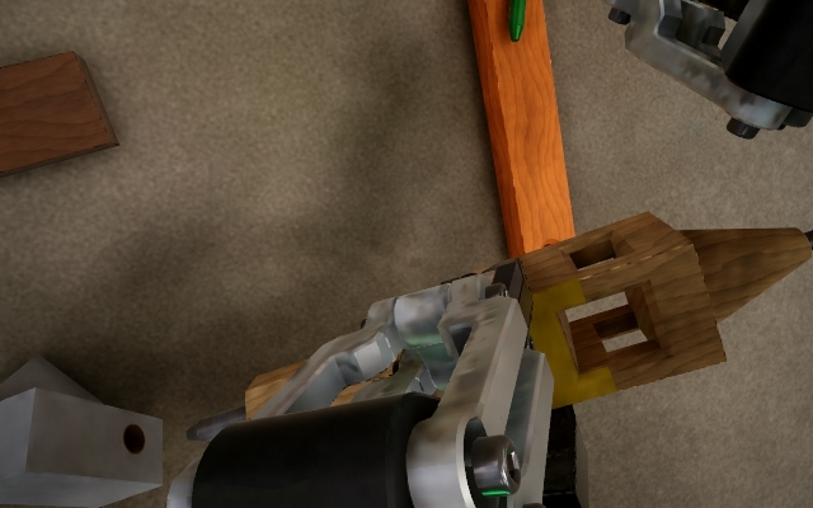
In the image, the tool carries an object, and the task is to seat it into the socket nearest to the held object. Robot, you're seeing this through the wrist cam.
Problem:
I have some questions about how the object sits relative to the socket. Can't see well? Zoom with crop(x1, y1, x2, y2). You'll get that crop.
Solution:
crop(50, 318, 240, 508)
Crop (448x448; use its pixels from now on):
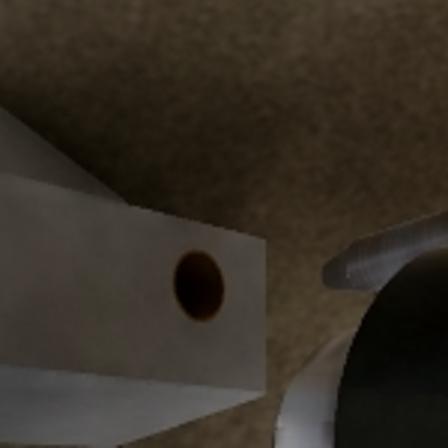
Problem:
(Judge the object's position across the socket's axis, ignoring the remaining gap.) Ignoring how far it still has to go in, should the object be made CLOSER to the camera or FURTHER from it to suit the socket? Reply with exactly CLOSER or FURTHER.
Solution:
FURTHER
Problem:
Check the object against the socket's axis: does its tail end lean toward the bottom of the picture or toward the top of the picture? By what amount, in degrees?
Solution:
down, 2°
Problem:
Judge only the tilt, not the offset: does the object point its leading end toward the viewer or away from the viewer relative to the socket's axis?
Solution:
away
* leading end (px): (329, 275)
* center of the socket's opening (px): (199, 285)
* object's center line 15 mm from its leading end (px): (415, 249)
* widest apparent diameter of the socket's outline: 67 px
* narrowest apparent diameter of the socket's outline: 47 px
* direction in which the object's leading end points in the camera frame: [-0.92, 0.33, 0.22]
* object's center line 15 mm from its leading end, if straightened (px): (418, 243)
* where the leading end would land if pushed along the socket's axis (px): (190, 325)
